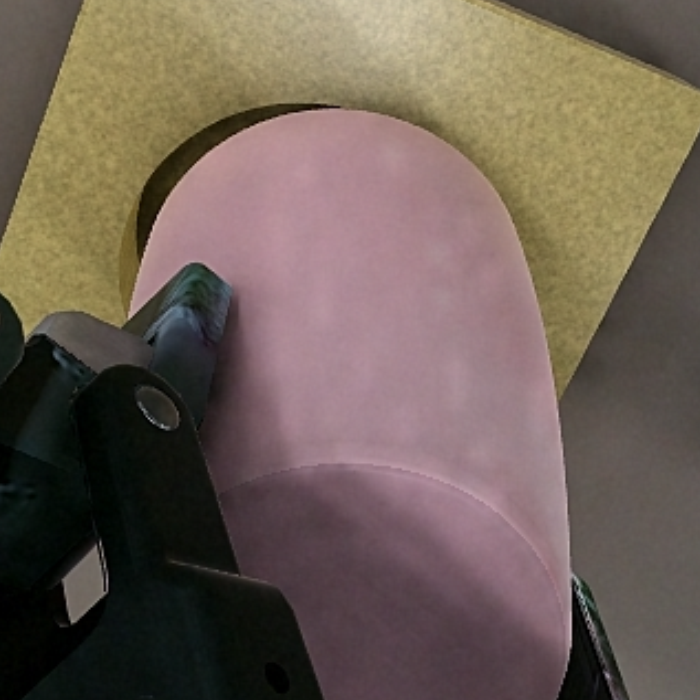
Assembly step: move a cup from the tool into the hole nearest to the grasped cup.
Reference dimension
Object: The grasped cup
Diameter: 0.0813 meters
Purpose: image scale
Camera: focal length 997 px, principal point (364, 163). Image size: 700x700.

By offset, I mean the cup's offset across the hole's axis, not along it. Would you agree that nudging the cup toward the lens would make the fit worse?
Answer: Yes
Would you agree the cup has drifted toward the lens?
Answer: Yes
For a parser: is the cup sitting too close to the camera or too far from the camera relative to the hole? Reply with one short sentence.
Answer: It is too close to the camera.
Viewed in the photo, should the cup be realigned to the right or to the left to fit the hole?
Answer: Left
